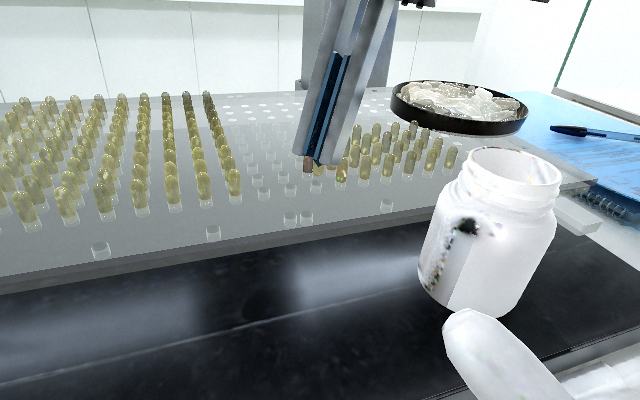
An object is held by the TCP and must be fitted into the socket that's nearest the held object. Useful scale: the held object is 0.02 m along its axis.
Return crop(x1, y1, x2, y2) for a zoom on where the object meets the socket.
crop(270, 130, 370, 230)
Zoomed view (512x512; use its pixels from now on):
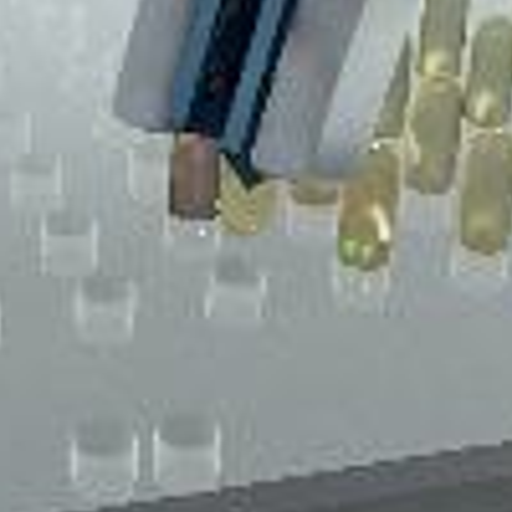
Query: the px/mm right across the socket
8.9
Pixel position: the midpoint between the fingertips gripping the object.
(237, 144)
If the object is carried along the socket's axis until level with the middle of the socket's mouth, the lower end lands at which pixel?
(235, 285)
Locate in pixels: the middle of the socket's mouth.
(237, 272)
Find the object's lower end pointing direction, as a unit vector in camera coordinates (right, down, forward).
[-0.19, 0.88, 0.44]
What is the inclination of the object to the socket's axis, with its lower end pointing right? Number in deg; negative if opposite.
-7
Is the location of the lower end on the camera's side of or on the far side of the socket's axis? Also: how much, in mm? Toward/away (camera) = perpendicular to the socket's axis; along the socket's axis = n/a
camera's side, 3 mm
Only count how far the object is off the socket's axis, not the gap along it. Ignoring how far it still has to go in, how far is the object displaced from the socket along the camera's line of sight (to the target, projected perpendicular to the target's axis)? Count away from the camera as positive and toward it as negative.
-3 mm
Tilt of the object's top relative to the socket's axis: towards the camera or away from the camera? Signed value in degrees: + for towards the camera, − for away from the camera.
-6
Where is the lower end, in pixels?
(239, 235)
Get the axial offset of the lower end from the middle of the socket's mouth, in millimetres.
6 mm
